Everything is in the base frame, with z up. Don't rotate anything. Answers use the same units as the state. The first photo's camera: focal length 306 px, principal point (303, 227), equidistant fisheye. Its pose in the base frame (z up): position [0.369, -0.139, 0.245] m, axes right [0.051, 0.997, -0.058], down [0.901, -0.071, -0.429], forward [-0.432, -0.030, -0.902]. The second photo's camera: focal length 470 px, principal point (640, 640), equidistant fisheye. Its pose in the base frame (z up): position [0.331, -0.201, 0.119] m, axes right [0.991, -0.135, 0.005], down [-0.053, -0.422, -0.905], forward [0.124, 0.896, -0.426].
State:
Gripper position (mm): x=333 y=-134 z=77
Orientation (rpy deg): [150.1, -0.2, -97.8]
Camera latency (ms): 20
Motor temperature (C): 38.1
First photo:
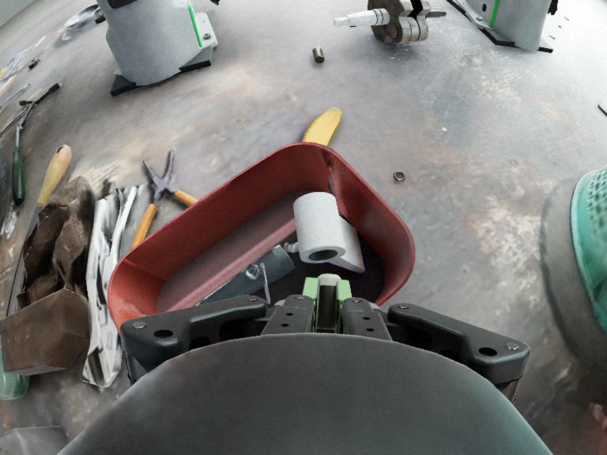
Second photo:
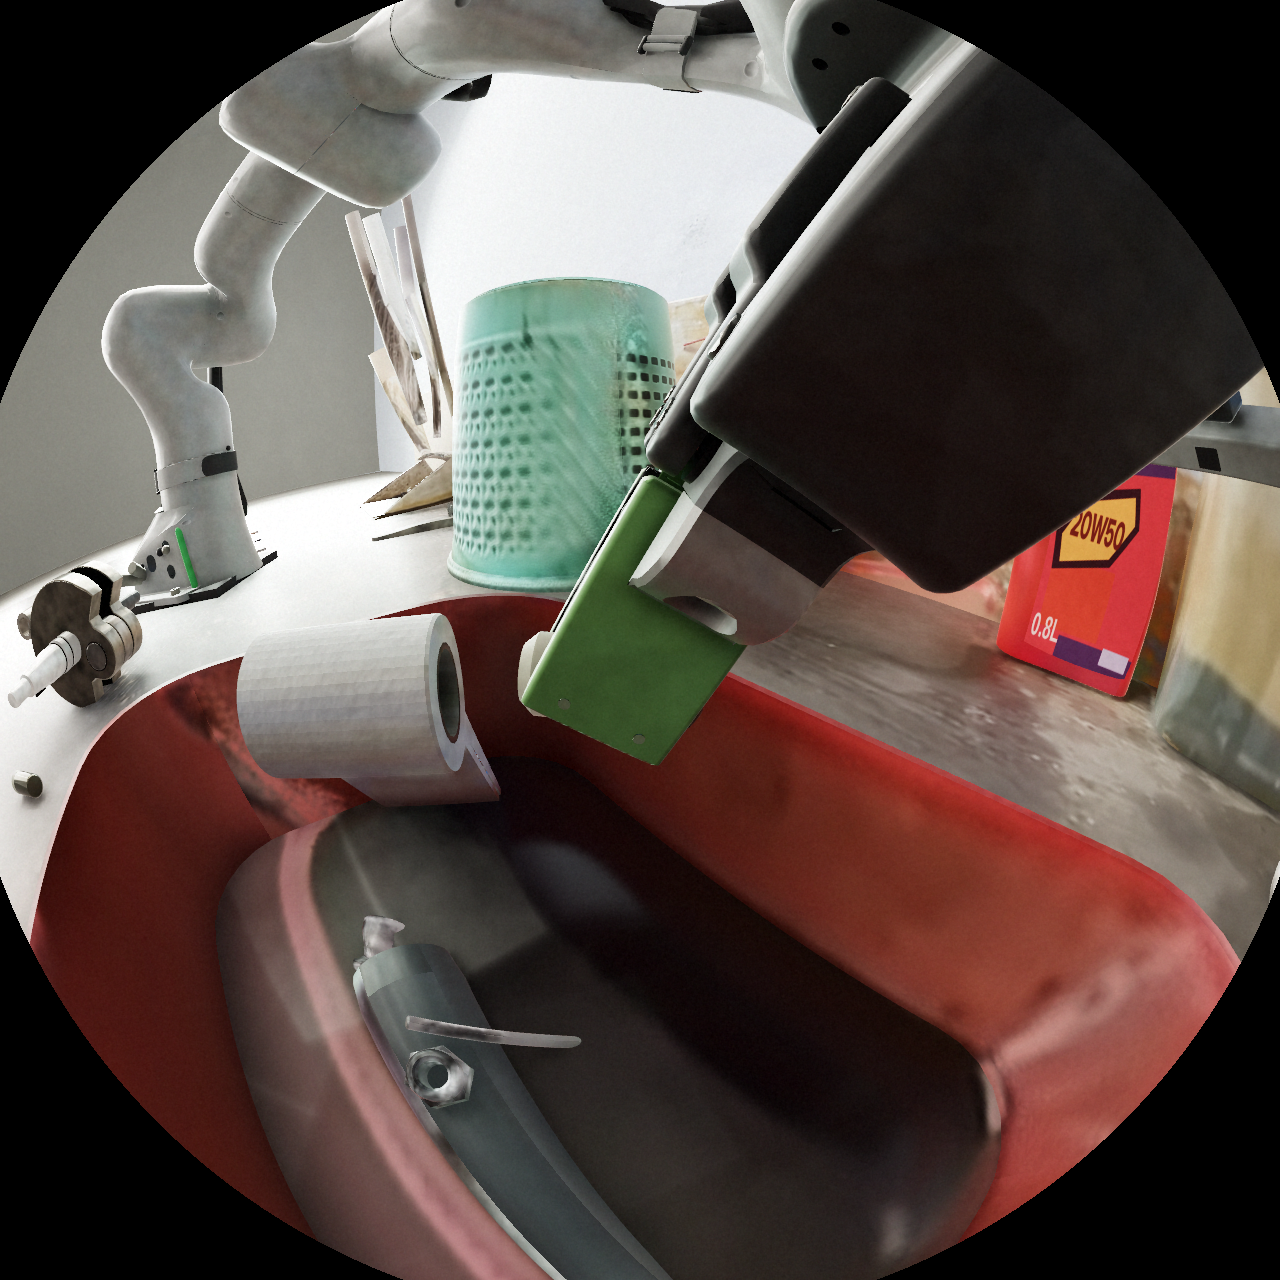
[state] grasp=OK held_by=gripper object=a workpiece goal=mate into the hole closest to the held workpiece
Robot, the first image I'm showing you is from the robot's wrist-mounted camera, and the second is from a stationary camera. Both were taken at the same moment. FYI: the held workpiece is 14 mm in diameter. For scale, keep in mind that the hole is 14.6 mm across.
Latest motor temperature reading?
38.1 C
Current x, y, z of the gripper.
x=333 y=-134 z=77
